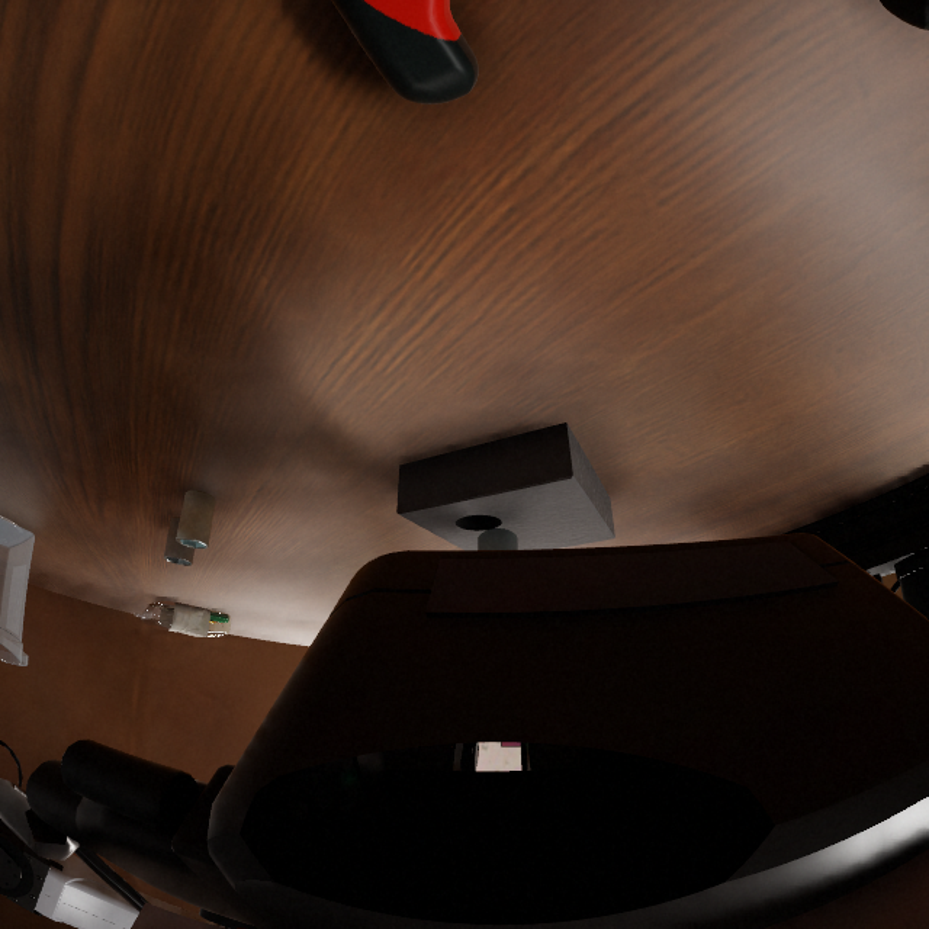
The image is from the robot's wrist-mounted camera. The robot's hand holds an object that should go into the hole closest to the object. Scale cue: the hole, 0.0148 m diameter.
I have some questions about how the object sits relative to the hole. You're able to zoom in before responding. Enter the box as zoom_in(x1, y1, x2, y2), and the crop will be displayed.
zoom_in(430, 440, 580, 590)
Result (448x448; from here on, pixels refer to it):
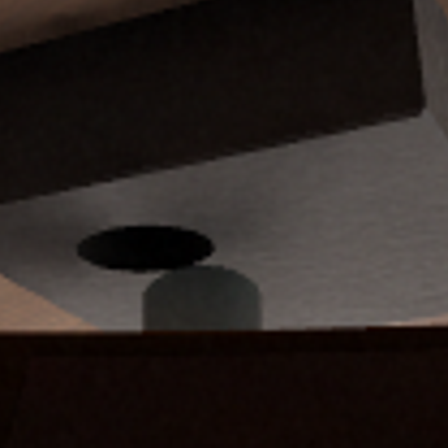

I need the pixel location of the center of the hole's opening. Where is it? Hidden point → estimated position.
[145, 249]

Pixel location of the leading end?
[201, 293]

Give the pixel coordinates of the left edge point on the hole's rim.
[76, 251]

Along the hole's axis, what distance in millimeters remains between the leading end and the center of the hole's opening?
5.0 mm

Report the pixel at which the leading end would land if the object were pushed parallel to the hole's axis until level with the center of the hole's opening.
[200, 248]

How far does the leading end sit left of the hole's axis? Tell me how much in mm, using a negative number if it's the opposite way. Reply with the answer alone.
-5.9

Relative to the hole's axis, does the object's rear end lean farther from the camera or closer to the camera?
Closer

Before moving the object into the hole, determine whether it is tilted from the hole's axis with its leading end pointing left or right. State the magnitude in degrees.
Right, 1 degree

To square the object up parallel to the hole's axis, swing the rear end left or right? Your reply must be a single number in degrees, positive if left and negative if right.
-1
